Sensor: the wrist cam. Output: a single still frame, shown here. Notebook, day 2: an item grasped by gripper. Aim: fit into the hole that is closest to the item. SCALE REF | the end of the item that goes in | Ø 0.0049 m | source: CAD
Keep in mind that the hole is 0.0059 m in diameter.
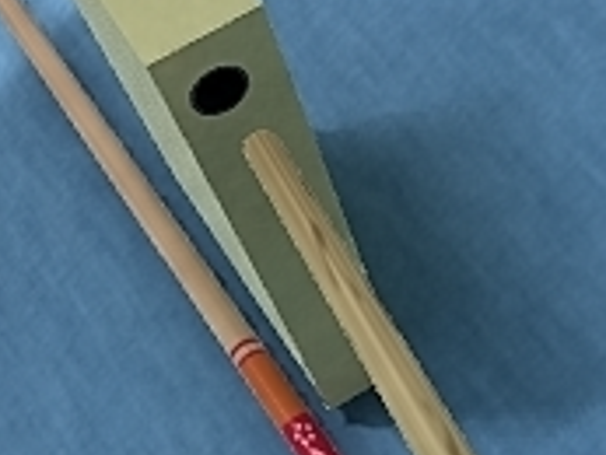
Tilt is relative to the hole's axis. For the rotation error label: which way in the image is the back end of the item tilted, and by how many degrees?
Left, 3.5°
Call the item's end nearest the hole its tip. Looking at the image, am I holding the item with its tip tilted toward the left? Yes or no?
No
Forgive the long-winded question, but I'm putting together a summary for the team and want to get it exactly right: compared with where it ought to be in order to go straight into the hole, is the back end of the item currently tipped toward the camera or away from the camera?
Toward
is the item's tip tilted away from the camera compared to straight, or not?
yes
